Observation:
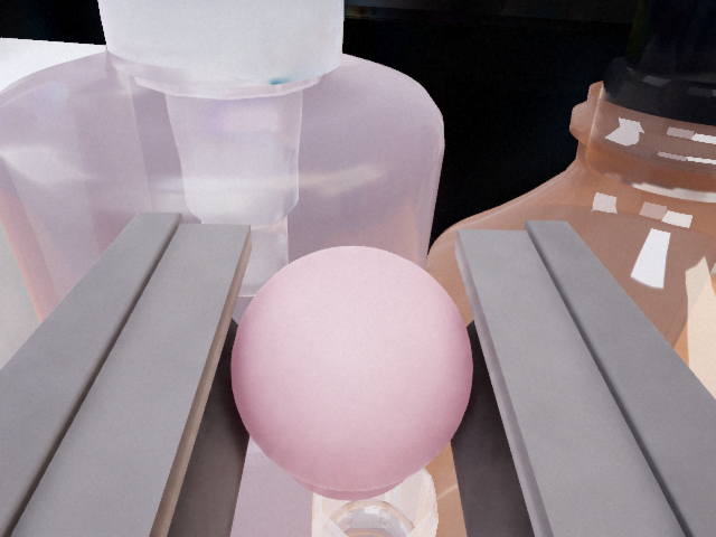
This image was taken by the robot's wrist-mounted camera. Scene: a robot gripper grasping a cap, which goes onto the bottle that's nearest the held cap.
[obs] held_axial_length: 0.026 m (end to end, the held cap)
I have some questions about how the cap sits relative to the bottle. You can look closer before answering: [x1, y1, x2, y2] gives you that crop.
[150, 117, 570, 537]
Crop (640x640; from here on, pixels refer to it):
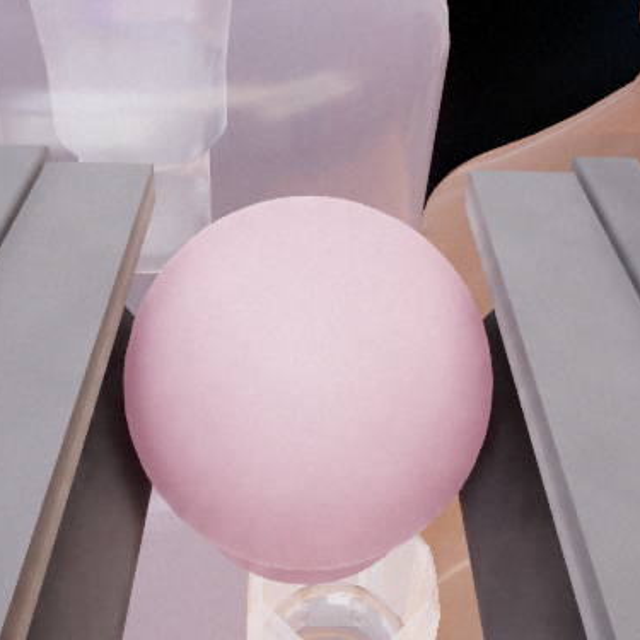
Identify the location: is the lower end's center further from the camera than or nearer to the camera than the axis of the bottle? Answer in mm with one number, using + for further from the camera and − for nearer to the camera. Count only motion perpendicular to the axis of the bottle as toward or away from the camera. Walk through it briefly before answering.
Lower end at (304, 466), bottle at (344, 571)
Gap along the axis ≈ 16.4 mm
Pushed straight on, it lands at (298, 587)
Its miss has a component of 19.8 px nearer to the camera
Scale that way ≈ 9.61 px/mm
Offset = 19.8 / 9.61 = 2.1 mm
So: -2.1
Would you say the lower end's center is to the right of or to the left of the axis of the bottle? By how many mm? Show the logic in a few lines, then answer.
Lower end at (304, 466), bottle at (344, 571)
Gap along the axis ≈ 16.4 mm
Pushed straight on, it lands at (298, 587)
Its miss has a component of 44.3 px to the left
Scale that way ≈ 10.81 px/mm
Offset = 44.3 / 10.81 = 4.1 mm
So: left, 4.1 mm
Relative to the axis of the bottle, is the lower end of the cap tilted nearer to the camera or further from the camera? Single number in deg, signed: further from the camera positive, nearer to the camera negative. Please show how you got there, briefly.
Lower end at (304, 466)
20 mm back along its center line: (310, 316)
If it were straight, that would be at (315, 268)
The difference has a component of 42.1 px nearer to the camera
At about 9.3 px/mm, that's 42.1 / 9.3 = 4.5 mm
Its top leans asin(4.5 / 20) = 13° that way, so its lower end points further from the camera
So: 13
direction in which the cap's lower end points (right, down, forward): [-0.03, 0.68, 0.73]
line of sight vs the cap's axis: 28°
